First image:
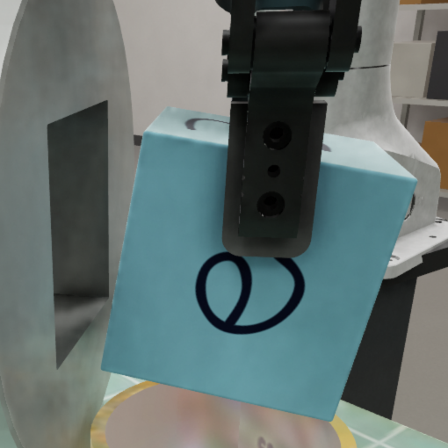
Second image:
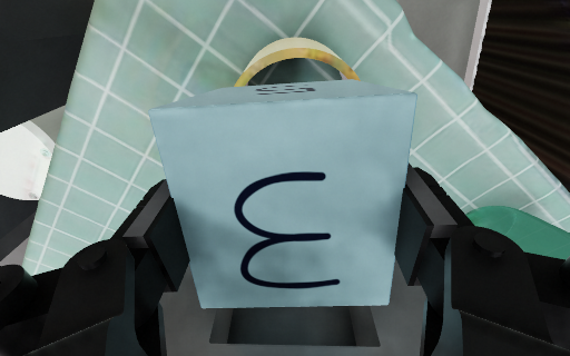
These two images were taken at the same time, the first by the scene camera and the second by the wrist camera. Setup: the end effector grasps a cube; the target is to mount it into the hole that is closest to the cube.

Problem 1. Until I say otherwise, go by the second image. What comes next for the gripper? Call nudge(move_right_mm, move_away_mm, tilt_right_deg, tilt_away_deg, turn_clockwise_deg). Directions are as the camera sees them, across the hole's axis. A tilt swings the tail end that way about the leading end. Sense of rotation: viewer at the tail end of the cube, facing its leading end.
nudge(0.5, -0.4, 5, -10, -1)

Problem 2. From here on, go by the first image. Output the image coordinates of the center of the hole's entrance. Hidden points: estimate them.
[83, 227]

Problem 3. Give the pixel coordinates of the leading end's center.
[134, 230]

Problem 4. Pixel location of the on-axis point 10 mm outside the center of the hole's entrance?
[113, 228]

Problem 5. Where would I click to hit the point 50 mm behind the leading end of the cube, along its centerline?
[293, 262]

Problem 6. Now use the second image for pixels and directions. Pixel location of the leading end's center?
[293, 243]

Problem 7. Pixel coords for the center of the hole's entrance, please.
[293, 266]

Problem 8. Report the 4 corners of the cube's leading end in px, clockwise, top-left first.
[239, 207], [348, 203], [389, 306], [200, 309]

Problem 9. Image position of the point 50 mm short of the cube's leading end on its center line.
[286, 139]

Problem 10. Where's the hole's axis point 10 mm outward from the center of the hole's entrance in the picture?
[293, 253]

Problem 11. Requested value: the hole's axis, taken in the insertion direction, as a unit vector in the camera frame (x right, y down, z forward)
[-0.01, 0.83, 0.55]

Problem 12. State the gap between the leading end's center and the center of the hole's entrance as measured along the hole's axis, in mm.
16.7 mm

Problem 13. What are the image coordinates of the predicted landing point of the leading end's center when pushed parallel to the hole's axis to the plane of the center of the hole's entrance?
[292, 266]

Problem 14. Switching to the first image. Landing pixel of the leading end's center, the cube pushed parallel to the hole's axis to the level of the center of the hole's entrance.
[84, 228]
